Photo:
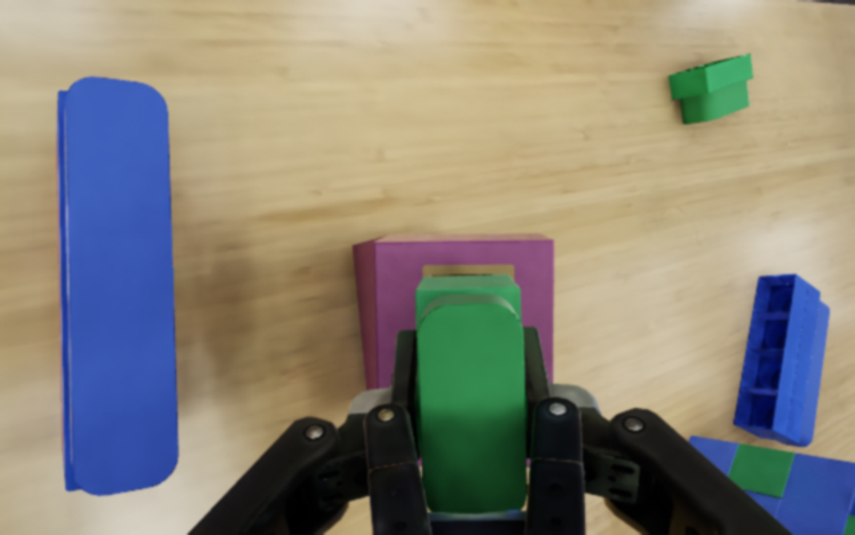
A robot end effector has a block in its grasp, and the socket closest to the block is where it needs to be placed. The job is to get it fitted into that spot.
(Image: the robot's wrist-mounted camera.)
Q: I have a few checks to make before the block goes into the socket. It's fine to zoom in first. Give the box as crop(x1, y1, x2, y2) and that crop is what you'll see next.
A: crop(320, 190, 660, 530)
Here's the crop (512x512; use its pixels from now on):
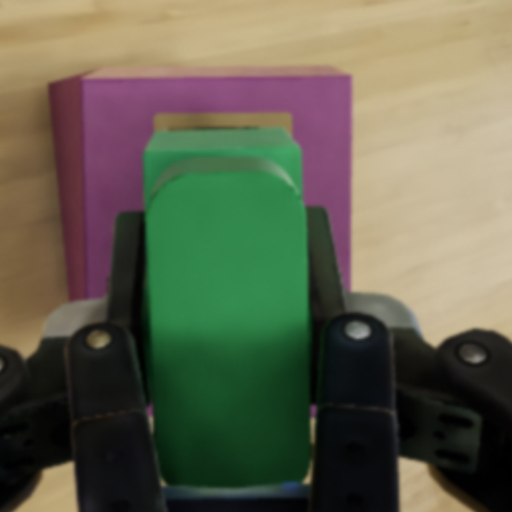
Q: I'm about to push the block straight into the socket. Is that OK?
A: No. Shift the block 3 mm toward the bottom of the picture. Then push it straight in.
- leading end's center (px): (223, 260)
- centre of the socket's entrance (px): (223, 247)
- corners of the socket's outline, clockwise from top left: (161, 127), (284, 126), (284, 364), (164, 363)
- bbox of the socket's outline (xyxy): [161, 126, 284, 364]
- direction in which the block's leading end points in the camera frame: [0.05, -0.09, 0.99]
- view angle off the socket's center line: 14°
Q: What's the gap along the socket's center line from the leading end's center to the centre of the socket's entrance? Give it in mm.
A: Hard to tell when looking along the axis: roughly 9 to 35 mm. A side view would help.
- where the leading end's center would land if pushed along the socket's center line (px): (222, 236)
